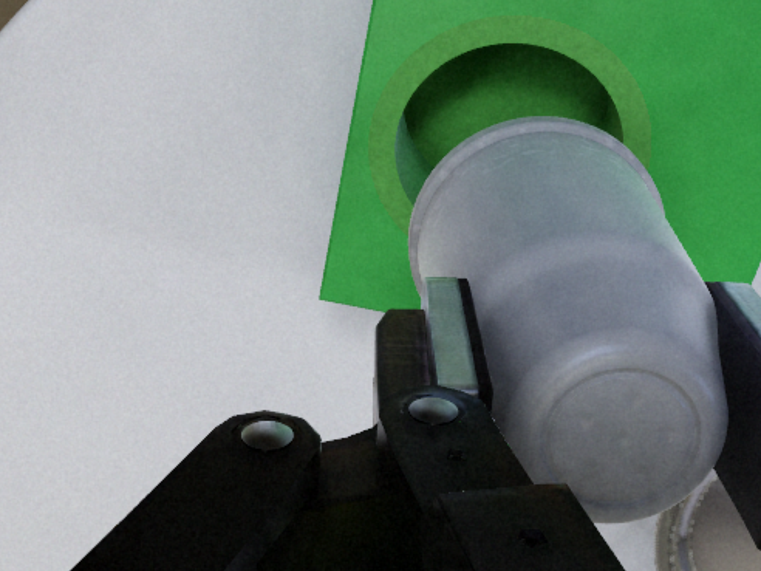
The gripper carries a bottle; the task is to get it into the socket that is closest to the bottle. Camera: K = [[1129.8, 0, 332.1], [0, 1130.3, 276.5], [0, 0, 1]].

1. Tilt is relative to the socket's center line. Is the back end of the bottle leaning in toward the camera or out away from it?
toward

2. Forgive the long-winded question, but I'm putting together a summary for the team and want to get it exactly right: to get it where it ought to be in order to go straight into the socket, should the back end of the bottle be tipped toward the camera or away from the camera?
Away

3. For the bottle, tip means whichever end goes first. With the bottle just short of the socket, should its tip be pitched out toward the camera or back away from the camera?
Out toward the camera

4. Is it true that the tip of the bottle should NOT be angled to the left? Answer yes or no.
yes

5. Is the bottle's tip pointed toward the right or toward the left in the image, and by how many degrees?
Toward the left, 6°

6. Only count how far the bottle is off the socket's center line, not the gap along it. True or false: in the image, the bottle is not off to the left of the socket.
True

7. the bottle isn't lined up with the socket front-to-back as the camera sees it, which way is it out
back, away from the camera
